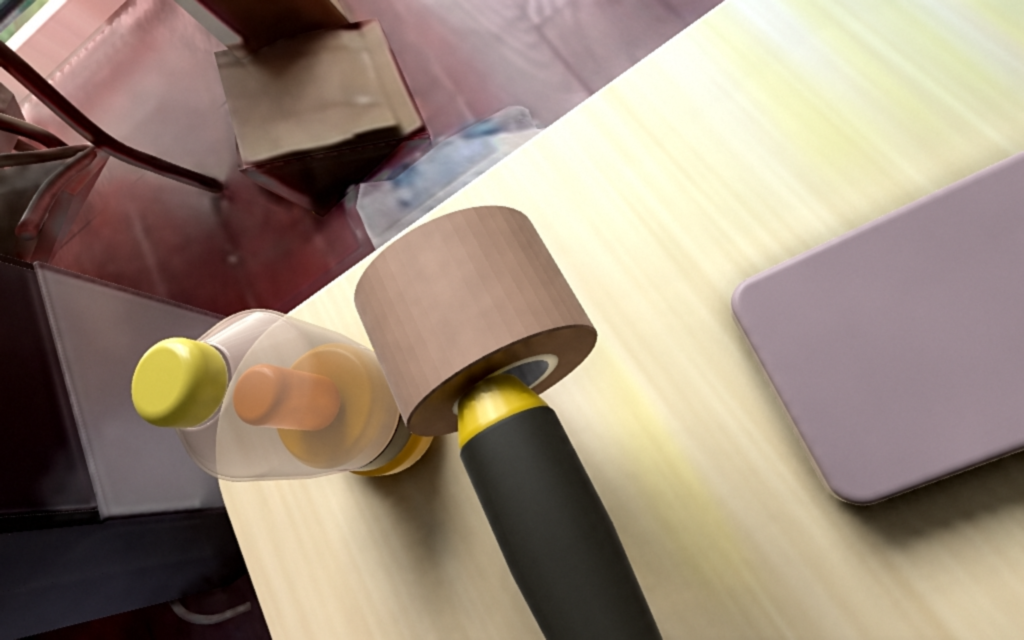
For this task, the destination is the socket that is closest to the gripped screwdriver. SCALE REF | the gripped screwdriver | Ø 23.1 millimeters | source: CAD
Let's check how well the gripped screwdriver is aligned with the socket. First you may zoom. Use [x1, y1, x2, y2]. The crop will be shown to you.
[240, 140, 740, 640]
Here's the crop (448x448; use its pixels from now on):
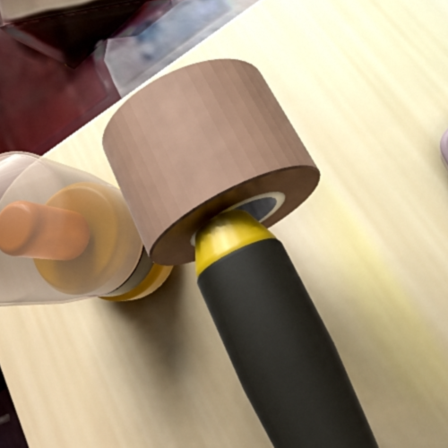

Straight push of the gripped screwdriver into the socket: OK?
No. Move the gripped screwdriver 5 mm right and 12 mm away from the camera. Then slide it straight in.

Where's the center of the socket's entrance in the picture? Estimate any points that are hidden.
(238, 220)

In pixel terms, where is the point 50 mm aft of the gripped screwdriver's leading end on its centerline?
(312, 414)

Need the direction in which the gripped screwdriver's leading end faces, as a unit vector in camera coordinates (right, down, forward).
[-0.43, -0.82, 0.36]

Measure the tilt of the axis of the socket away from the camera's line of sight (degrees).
74°

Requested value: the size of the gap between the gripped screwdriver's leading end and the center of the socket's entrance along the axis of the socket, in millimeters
1 mm

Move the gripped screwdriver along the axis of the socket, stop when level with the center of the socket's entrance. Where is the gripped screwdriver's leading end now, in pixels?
(217, 216)

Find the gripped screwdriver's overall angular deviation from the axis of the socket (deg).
1°
